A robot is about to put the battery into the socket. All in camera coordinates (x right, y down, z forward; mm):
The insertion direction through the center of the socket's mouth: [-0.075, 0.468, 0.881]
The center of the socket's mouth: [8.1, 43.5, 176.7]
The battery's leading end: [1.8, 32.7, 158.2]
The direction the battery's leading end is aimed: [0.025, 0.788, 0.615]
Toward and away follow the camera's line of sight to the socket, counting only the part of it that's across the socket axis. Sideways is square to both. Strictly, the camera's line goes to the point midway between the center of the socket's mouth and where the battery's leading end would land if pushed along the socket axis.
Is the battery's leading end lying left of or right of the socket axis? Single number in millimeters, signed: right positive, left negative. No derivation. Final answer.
-7.6

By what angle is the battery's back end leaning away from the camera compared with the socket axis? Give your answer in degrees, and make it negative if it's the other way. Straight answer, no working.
+21

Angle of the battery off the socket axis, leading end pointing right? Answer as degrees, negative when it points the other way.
+14
